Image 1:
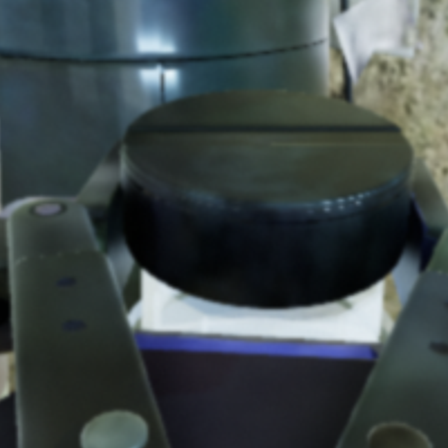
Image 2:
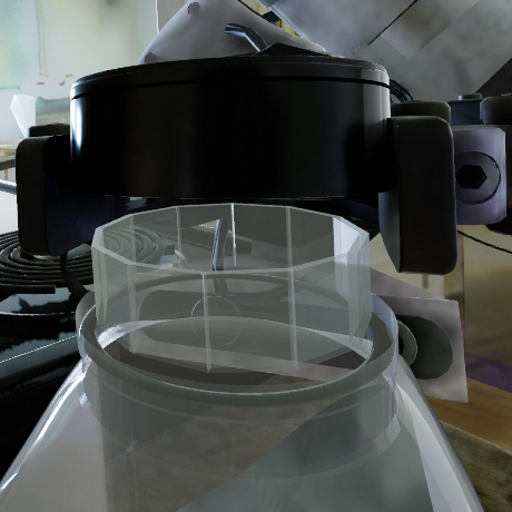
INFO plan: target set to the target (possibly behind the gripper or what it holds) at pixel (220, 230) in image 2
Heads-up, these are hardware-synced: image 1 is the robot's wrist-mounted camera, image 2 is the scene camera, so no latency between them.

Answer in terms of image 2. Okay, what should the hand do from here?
Swing the gripped object's top 7° towards the camera, pivoting on its leading end. Then slide it straight on.
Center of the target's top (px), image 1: [265, 263]
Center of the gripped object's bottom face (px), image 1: [264, 225]
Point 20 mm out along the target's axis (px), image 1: [270, 168]
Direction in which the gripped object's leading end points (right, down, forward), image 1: [-0.04, 0.93, 0.35]
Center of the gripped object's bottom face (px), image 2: [220, 187]
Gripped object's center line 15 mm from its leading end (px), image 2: [219, 106]
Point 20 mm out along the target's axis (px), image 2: [215, 123]
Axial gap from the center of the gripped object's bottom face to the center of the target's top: 8 mm
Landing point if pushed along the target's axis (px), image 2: [223, 230]
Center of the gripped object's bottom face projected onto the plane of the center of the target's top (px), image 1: [263, 262]
